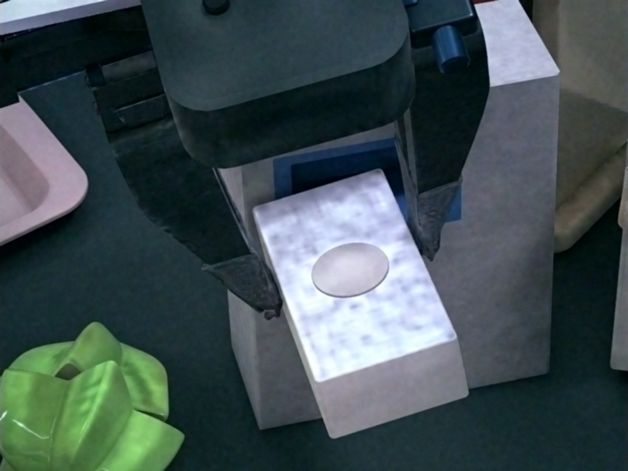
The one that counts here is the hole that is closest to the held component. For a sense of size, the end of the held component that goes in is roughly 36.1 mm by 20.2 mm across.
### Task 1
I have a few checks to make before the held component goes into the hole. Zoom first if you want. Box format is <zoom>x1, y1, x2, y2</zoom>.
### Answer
<zoom>140, 80, 530, 470</zoom>
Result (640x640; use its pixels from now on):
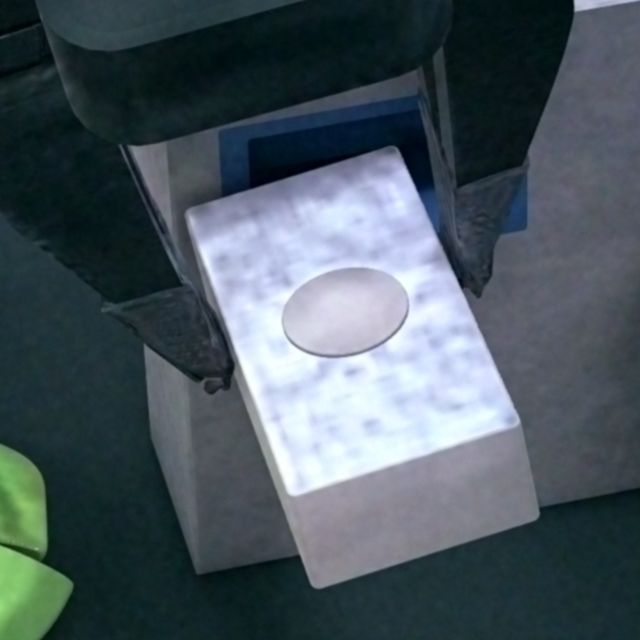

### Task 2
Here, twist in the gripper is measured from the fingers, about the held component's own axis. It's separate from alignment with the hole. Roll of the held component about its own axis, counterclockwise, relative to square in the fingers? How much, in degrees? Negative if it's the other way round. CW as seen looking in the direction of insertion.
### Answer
-2

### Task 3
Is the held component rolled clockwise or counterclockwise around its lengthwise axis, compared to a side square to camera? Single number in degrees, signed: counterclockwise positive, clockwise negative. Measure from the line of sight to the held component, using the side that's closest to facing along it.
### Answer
-6

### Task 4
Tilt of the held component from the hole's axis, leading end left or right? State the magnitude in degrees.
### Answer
0 degrees

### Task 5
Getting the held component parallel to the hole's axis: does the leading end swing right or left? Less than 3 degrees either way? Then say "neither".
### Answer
neither

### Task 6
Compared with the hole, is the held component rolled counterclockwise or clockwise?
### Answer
Counterclockwise

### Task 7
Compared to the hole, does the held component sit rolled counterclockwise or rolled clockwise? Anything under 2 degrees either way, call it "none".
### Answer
Counterclockwise
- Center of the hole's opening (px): [376, 181]
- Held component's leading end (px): [301, 222]
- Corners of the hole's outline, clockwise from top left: [247, 139], [499, 94], [500, 221], [254, 266]
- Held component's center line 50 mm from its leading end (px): [379, 417]
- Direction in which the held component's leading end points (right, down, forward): [-0.24, -0.60, 0.76]
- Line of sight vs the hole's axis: 40 degrees
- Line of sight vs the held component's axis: 40 degrees
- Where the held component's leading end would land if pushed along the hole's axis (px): [297, 214]
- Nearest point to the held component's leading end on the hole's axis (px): [379, 189]
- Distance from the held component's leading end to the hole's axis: 13.9 mm
